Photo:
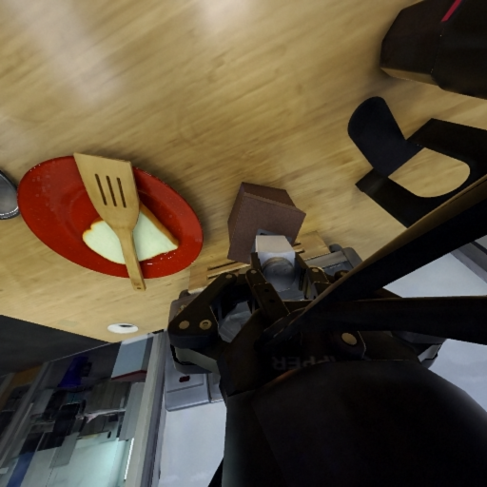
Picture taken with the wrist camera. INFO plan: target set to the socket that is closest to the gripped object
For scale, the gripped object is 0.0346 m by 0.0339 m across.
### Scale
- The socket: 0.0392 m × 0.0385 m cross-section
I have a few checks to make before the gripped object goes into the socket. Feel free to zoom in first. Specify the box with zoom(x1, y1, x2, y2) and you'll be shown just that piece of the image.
zoom(210, 190, 310, 290)
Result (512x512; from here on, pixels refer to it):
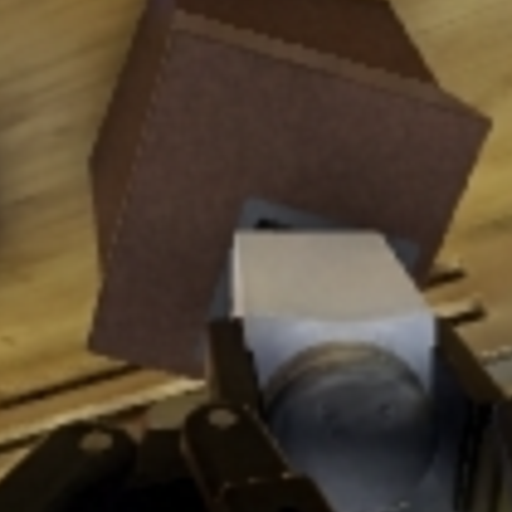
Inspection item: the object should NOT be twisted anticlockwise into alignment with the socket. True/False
True
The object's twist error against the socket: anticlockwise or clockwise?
The twist error is anticlockwise.
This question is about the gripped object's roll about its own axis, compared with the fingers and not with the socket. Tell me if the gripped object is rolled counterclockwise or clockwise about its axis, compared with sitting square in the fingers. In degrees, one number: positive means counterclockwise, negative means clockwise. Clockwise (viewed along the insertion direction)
0
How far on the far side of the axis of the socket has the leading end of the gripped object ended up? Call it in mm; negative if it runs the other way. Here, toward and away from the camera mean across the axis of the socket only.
-10.2
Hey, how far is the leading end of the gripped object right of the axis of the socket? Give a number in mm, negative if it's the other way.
0.0
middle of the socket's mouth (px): [304, 304]
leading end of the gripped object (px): [303, 300]
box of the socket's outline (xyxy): [213, 216, 400, 385]
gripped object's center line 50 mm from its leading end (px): [335, 398]
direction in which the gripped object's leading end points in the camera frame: [0.02, -0.34, 0.94]
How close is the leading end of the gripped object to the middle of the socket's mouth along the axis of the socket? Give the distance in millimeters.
Unclear from this far: about 8 to 32 mm. A closer look would settle it.
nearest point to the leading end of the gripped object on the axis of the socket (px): [314, 336]
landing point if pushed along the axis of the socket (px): [294, 270]
